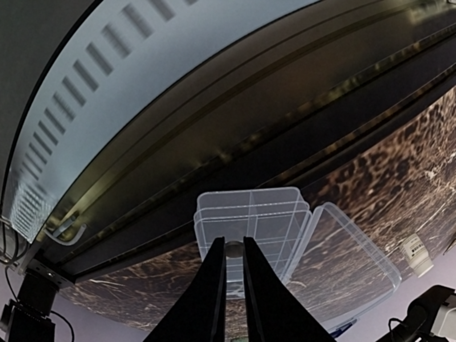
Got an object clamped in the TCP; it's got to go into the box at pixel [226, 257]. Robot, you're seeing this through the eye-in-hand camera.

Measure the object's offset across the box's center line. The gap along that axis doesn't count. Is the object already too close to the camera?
Yes
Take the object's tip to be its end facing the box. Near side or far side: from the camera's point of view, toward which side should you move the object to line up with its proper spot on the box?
Far side
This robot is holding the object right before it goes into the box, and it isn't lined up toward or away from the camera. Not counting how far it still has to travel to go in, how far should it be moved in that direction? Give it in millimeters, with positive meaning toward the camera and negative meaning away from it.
-20 mm
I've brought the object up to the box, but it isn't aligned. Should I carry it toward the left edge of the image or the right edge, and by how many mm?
The left edge, 5 mm
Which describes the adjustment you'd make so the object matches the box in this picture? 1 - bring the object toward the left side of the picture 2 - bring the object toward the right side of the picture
1
